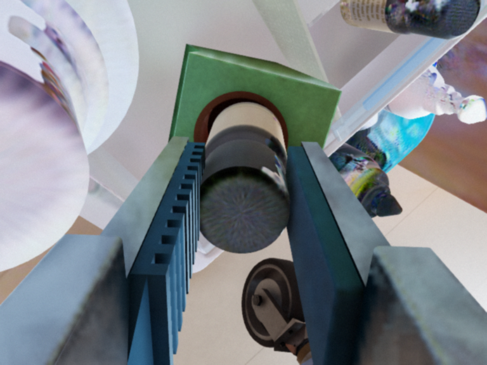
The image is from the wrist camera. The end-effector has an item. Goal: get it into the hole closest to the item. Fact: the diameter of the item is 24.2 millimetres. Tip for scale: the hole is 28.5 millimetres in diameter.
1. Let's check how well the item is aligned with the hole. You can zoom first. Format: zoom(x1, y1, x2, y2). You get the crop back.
zoom(130, 40, 370, 280)
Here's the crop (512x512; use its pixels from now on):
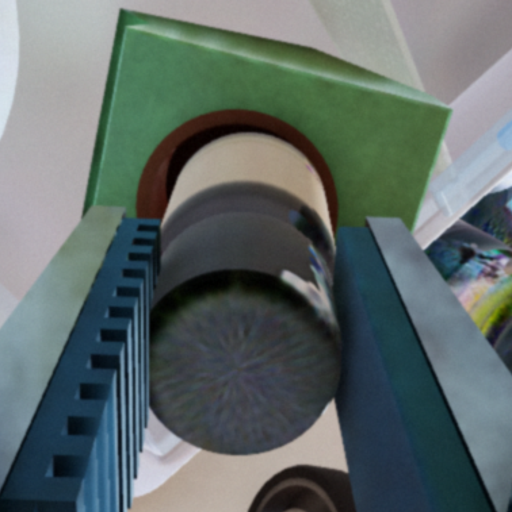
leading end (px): (248, 207)
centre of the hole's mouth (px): (236, 212)
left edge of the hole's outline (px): (149, 211)
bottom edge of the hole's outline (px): (236, 294)
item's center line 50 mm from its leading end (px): (239, 335)
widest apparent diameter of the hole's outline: 175 px
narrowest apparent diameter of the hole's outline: 169 px
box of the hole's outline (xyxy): [150, 123, 324, 294]
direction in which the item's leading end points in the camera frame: [0.03, -0.38, 0.93]

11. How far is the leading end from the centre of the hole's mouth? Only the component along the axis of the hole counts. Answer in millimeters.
Can't tell exactly when looking along the axis: about 0 to 8 mm. A look from the side would settle it.
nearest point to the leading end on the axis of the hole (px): (235, 216)
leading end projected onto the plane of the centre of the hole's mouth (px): (249, 203)

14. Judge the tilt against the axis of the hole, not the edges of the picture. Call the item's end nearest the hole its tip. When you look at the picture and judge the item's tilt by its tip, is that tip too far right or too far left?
The tip is too far left.

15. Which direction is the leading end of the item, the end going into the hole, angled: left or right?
left

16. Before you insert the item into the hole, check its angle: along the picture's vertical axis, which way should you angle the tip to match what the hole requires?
Down

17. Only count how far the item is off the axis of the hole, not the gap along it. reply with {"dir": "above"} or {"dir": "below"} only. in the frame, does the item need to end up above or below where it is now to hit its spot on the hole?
{"dir": "below"}

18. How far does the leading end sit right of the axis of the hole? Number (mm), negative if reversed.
2.2

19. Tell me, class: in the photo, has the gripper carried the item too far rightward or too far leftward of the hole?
It has carried it too far rightward.
